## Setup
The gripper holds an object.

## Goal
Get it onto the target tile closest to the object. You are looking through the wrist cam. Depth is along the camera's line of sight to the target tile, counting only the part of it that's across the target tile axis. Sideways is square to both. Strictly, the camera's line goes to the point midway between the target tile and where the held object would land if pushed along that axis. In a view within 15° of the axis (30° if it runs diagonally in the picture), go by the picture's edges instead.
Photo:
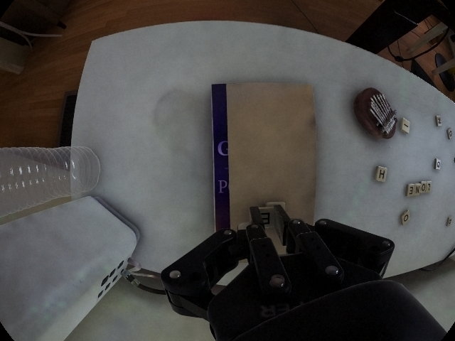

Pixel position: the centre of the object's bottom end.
[264, 216]

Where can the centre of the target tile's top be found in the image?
[275, 212]

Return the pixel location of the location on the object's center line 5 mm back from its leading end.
[265, 218]

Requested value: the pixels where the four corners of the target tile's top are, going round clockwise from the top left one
[266, 203], [285, 202], [284, 220], [265, 221]

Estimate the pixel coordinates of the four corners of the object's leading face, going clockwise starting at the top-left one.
[254, 207], [274, 206], [274, 225], [254, 226]

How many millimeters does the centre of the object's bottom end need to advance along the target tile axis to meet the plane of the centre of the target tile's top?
Hard to tell from this far: probably 2 to 22 mm. A closer look would settle it.

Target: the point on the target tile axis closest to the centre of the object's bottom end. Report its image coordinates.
[277, 215]

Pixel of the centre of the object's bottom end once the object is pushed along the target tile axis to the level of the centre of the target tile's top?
[263, 213]

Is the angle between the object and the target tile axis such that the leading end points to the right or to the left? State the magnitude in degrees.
Hard to tell from this view: somewhere between 21 degrees left and 13 degrees right. A closer look or another angle would help.

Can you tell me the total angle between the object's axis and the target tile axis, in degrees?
3
